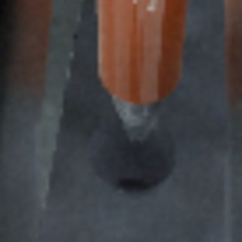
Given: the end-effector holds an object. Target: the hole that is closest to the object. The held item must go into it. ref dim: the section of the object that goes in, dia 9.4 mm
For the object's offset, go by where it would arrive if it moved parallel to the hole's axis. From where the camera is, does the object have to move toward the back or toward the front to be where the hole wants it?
front
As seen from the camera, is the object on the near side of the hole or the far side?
far
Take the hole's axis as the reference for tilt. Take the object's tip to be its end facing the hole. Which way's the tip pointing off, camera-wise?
Away from the camera.
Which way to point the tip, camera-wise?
Toward the camera.
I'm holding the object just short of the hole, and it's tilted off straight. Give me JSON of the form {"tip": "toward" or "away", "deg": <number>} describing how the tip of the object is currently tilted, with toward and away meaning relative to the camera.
{"tip": "away", "deg": 3}
